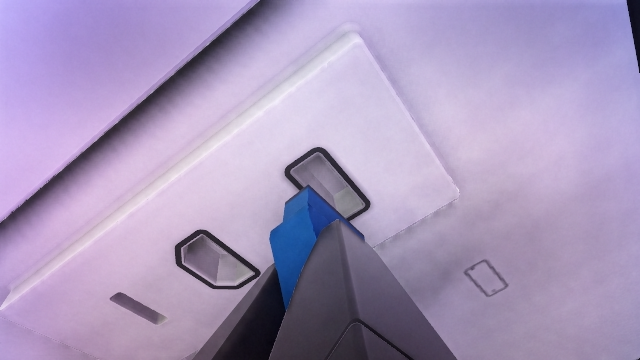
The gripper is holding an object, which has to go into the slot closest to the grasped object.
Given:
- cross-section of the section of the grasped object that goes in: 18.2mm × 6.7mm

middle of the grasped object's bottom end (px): (325, 219)
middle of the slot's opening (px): (329, 189)
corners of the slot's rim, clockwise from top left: (291, 171), (318, 153), (364, 205), (339, 221)
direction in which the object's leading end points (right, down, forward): [0.00, -0.53, 0.85]
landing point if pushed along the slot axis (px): (320, 192)
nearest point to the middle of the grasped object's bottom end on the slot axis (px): (336, 216)

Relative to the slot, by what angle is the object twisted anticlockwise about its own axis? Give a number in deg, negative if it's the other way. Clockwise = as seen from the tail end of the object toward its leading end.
6

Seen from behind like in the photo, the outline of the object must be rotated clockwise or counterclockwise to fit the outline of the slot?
clockwise

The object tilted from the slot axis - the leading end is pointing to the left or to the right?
right

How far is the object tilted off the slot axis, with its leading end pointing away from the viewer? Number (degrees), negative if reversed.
4

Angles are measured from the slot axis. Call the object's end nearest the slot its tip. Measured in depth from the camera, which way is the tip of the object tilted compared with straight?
Away from the camera
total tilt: 7°
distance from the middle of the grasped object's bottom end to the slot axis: 2.3 mm
